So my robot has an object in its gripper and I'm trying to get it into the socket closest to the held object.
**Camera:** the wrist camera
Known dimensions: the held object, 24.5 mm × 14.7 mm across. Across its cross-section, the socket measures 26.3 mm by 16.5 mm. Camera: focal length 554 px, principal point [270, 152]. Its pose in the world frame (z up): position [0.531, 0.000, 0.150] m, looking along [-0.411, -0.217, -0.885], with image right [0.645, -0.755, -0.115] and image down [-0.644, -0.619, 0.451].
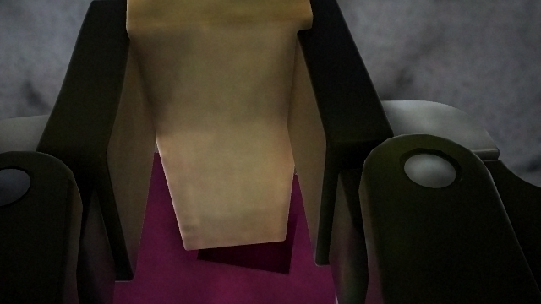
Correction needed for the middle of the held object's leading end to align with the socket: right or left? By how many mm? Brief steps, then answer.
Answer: Leading end at [233, 219], socket at [242, 234]
Gap along the axis ≈ 2.8 mm
Pushed straight in, it lands at [233, 224]
Its miss has a component of 9.2 px left
Scale that way ≈ 3.97 px/mm
Offset = 9.2 / 3.97 = 2.3 mm
Final answer: 2.3 mm right

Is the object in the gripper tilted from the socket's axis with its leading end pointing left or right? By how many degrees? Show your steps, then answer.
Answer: Leading end at [233, 219]
50 mm back along its center line: [224, 93]
If it were straight, that would be at [228, 94]
The difference has a component of 3.9 px left
At about 5.8 px/mm, that's 3.9 / 5.8 = 0.7 mm
Its tail end leans asin(0.7 / 50) = 1° that way, so its leading end points right
Final answer: 1° right

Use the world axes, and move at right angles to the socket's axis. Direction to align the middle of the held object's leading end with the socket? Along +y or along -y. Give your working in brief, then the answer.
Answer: Move right ≈ 2.3 mm, along [0.63, -0.75, -0.18]
Move to the far side ≈ -3.1 mm, along [0.29, 0.44, -0.85]
y: 2.3 × -0.75 + -3.1 × 0.44 = -3.1 mm
Final answer: -y

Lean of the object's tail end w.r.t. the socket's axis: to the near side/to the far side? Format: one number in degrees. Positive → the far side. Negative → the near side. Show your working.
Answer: Leading end at [233, 219]
50 mm back along its center line: [224, 93]
If it were straight, that would be at [228, 94]
The difference has a component of 0.4 px to the far side
At about 4.55 px/mm, that's 0.4 / 4.55 = 0.1 mm
Its tail end leans asin(0.1 / 50) = 0° that way
Final answer: 0

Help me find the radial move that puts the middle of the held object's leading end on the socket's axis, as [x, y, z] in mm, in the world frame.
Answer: [0.6, -3.1, 2.2]

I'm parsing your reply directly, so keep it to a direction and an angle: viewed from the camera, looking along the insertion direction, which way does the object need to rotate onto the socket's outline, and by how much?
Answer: clockwise 16°

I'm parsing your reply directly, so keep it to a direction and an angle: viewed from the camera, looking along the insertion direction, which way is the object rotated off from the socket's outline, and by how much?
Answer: counterclockwise 16°

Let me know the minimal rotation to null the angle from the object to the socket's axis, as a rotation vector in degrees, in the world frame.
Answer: [0, 0, -1]

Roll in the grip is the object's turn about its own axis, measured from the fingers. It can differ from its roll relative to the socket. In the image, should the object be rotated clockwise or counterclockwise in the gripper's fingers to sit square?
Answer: clockwise

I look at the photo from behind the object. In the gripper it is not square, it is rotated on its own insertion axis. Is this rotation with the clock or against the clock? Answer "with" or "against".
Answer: against

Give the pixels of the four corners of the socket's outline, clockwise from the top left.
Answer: [198, 198], [299, 214], [290, 274], [183, 256]

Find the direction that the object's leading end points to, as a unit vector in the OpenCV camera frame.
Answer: [-0.03, 0.54, 0.84]

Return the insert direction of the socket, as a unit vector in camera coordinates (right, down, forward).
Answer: [-0.04, 0.54, 0.84]

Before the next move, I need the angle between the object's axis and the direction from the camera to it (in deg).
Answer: 26

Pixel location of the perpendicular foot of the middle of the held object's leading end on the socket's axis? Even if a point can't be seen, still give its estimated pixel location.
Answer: [242, 230]
